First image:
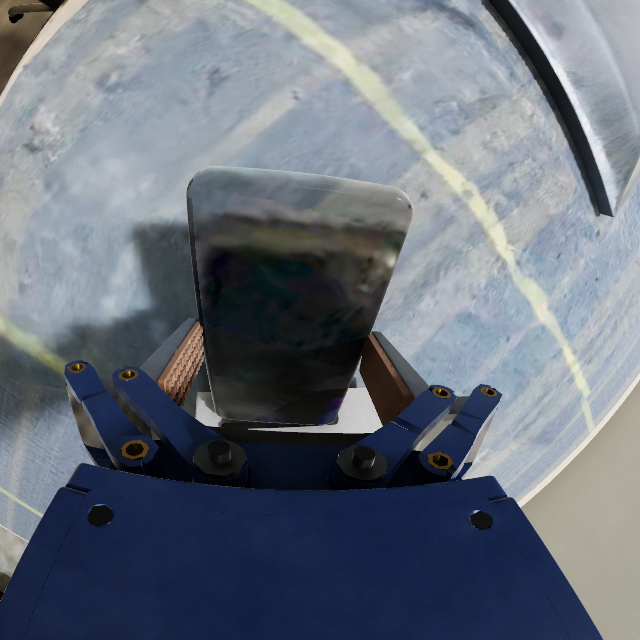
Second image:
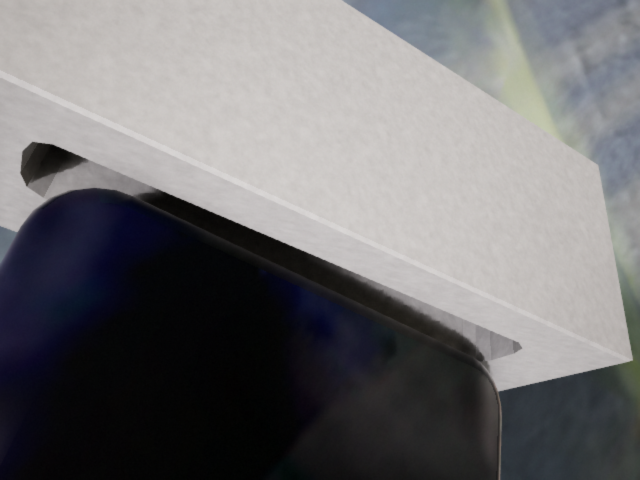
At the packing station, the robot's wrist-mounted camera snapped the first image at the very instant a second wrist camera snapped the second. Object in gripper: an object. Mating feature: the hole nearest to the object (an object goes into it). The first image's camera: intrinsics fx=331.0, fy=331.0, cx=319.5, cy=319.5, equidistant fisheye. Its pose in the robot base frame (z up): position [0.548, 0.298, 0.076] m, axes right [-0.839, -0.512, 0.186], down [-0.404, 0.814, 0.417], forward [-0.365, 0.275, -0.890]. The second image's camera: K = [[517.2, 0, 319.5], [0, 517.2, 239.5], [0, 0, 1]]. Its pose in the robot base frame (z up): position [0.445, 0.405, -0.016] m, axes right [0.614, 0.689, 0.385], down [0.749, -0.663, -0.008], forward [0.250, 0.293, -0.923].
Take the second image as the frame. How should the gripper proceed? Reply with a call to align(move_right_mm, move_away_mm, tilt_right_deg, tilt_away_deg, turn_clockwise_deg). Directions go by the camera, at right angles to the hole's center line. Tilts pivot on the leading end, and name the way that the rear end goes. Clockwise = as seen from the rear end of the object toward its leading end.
align(-2.0, -0.8, 2, -4, -6)
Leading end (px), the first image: (275, 418)
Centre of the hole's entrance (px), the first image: (278, 418)
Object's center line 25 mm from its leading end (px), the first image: (277, 398)
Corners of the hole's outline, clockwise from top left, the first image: (217, 410), (336, 406), (339, 424), (217, 428)
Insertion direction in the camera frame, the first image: [-0.16, 0.65, 0.75]
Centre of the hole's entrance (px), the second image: (305, 277)
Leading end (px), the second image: (317, 290)
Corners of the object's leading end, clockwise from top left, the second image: (96, 169), (492, 360), (453, 365), (80, 197)
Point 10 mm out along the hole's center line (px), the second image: (294, 339)
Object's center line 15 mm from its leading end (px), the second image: (295, 389)
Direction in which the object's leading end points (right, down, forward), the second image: [0.19, -0.86, 0.47]
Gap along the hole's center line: 1.4 mm
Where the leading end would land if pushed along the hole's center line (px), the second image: (318, 282)
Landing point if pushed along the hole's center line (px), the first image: (275, 418)
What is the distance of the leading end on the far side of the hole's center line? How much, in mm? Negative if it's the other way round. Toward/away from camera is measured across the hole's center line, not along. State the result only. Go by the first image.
-0.5
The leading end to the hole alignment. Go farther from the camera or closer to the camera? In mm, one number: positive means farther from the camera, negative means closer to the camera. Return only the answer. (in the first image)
0.5
